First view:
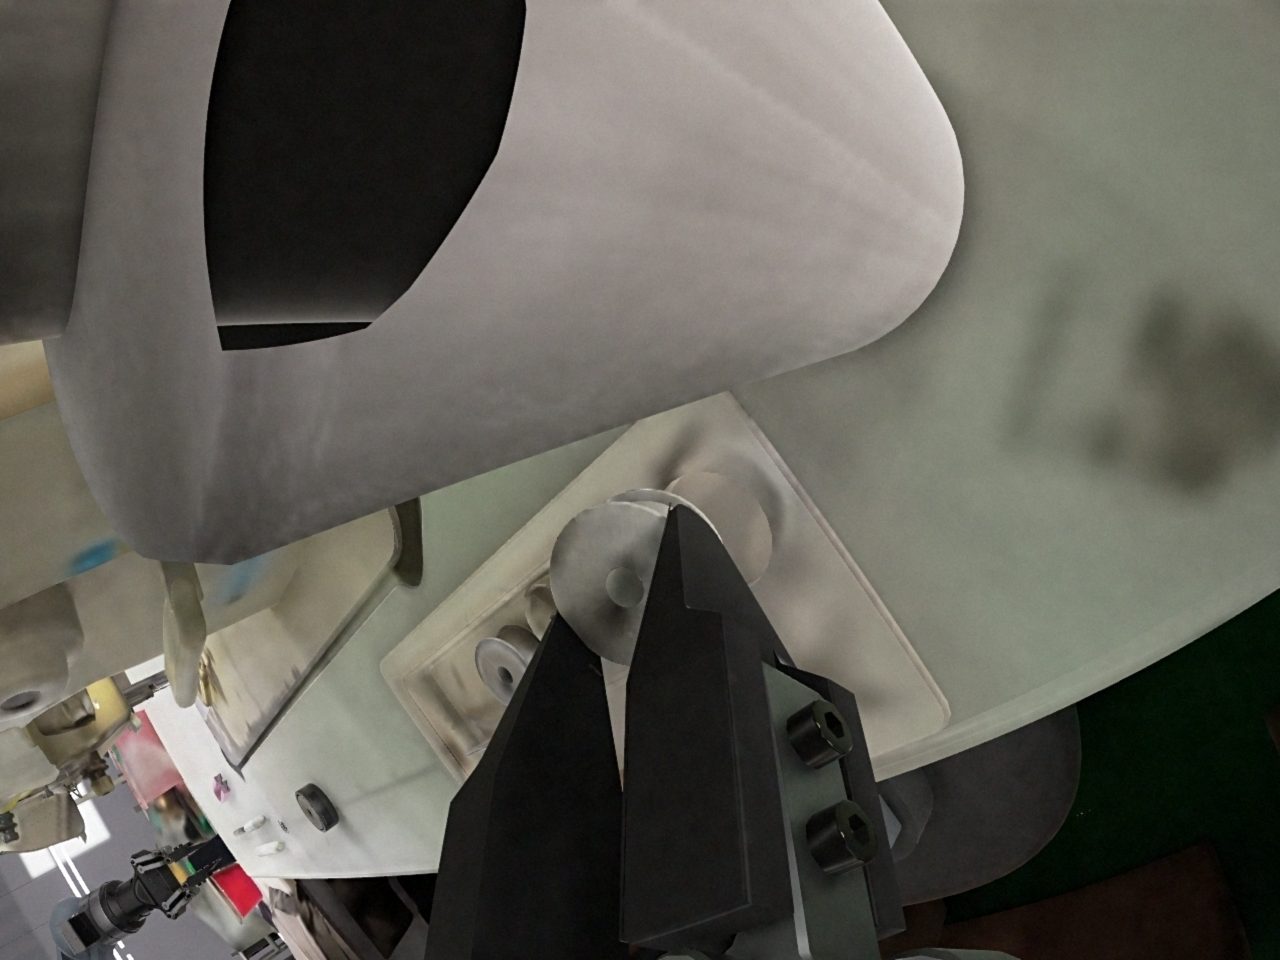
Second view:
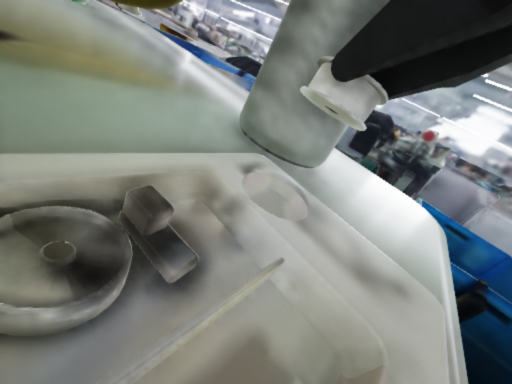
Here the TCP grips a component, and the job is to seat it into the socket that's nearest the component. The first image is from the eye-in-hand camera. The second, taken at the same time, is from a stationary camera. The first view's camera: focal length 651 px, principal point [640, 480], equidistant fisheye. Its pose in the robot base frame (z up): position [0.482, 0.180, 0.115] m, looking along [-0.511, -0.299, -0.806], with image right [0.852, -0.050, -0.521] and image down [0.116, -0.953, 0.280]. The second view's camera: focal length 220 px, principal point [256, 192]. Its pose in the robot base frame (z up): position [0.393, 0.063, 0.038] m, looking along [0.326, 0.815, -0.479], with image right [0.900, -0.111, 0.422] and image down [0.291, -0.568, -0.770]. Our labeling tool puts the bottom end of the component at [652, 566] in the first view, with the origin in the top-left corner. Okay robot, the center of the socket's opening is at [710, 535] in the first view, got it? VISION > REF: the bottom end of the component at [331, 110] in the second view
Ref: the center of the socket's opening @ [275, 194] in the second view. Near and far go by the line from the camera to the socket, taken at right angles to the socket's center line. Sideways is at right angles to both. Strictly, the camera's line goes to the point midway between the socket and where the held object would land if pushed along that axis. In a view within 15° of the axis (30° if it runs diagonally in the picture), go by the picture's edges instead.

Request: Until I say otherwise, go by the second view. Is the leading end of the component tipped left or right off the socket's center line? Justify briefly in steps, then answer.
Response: Leading end at [331, 110]
10 mm back along its center line: [350, 82]
If it were straight, that would be at [349, 80]
The difference has a component of 1.9 px right
At about 3.15 px/mm, that's 1.9 / 3.15 = 0.6 mm
Its rear end leans asin(0.6 / 10) = 3° that way, so its leading end points left
So: left

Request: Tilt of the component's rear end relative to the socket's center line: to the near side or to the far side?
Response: far side

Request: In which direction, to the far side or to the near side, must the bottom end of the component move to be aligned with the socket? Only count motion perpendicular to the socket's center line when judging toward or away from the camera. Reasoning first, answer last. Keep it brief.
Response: The second view: leading end at [331, 110], socket at [275, 194]
The first view: leading end at [652, 566], socket at [710, 535]
Let g be the gap along the axis, d the offset away from the second view's camera, and s the offset to the right in the second view
s ≈ 1.4 mm
In the second view it looks 33.9 mm out along the axis: 0.89 g + 0.45 d = 33.9
In the first view it looks 10.3 mm out along the axis: 0.56 g - 0.79 d - 0.27 s = 10.3
Solving: g = 33.1 mm, d = 9.9 mm
So: near side

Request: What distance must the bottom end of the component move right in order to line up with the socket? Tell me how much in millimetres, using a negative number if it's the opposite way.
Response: -1.4
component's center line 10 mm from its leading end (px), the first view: [625, 586]
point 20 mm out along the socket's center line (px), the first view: [663, 573]
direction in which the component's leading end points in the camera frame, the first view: [0.41, -0.18, 0.89]
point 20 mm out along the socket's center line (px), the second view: [303, 147]
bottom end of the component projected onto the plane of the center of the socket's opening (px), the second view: [284, 186]
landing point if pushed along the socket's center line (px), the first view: [735, 502]
